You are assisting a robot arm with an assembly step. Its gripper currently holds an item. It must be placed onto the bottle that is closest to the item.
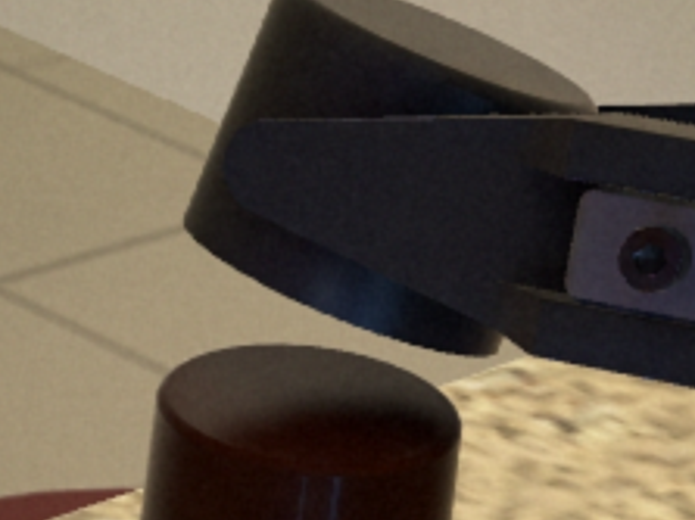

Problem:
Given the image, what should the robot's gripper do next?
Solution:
Tilt the item's top 15 deg to the left and 10 deg nearer to the camera, pivoting on its leading end. Shift the item 1.5 mm to the left and 3.8 mm nearer to the camera. Then slide it straight on.
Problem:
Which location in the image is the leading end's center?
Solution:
(341,283)
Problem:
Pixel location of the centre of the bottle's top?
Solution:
(310,402)
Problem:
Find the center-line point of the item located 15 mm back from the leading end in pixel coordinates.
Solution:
(404,131)
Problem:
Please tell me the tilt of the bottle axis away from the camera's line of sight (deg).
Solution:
66
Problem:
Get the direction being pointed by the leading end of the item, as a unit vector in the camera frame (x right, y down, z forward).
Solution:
[-0.38, 0.89, 0.25]
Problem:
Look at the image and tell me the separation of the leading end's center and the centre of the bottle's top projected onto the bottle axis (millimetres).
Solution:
10.4
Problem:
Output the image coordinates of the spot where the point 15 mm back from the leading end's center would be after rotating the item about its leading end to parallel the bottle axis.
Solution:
(360,128)
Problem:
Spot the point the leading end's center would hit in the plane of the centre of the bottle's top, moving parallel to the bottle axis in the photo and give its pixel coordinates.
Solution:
(329,388)
